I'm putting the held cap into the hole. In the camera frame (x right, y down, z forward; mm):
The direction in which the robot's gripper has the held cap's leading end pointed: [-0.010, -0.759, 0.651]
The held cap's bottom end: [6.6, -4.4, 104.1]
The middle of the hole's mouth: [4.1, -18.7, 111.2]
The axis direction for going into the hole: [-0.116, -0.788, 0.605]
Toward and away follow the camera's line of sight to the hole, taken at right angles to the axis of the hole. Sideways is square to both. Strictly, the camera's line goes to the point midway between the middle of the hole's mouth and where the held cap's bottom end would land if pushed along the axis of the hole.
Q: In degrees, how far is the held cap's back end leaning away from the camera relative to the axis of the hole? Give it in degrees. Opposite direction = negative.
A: -4
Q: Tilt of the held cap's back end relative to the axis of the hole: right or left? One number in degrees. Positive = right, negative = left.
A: -5
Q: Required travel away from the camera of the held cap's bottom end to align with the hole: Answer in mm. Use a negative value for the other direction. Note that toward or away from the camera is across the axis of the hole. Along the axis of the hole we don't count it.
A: -3
